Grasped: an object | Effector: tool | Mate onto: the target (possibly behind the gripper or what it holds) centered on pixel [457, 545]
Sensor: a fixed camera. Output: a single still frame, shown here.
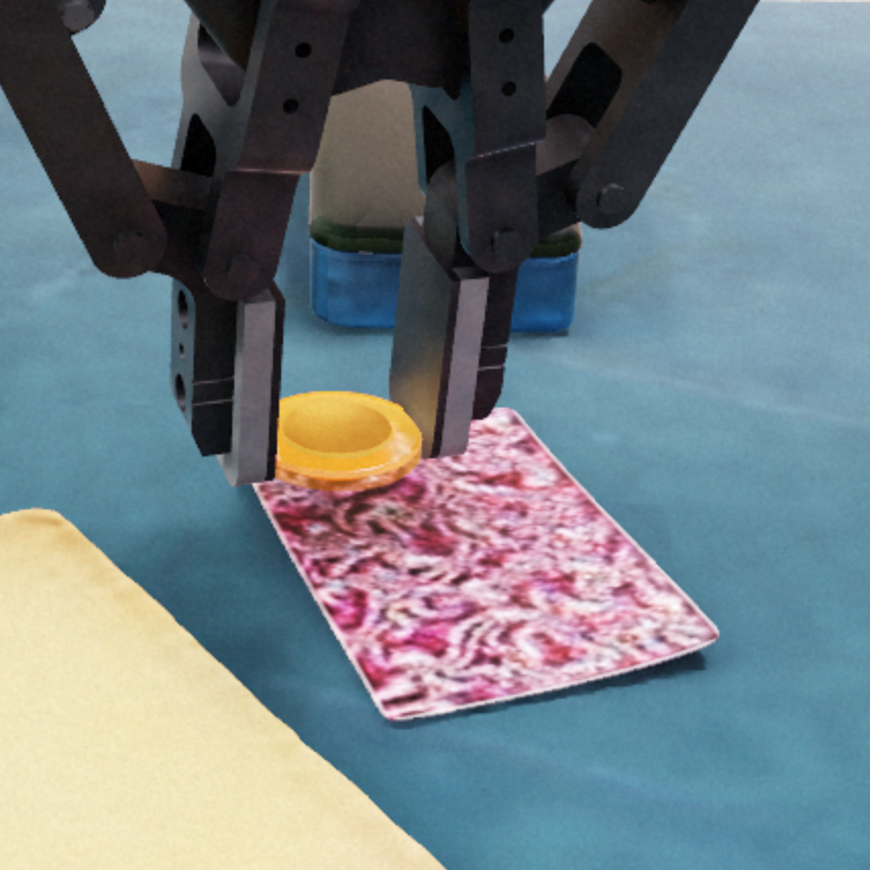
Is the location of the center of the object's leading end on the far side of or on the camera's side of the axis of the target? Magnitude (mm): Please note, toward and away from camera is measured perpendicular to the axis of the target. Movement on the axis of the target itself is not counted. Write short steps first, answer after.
Leading end at [335, 453], target at [457, 545]
Gap along the axis ≈ 12.2 mm
Pushed straight on, it lands at [334, 515]
Its miss has a component of 25.5 px away from the camera
Scale that way ≈ 2.96 px/mm
Offset = 25.5 / 2.96 = 8.6 mm
Answer: far side, 8.6 mm
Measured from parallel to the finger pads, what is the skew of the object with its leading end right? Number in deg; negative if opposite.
0
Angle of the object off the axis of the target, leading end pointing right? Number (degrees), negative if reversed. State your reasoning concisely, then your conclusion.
Leading end at [335, 453]
10 mm back along its center line: [337, 402]
If it were straight, that would be at [336, 402]
The difference has a component of 0.8 px right
At about 5.87 px/mm, that's 0.8 / 5.87 = 0.1 mm
Its tail end leans asin(0.1 / 10) = 1° that way, so its leading end points left
Answer: -1
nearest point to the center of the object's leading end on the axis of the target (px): [460, 482]
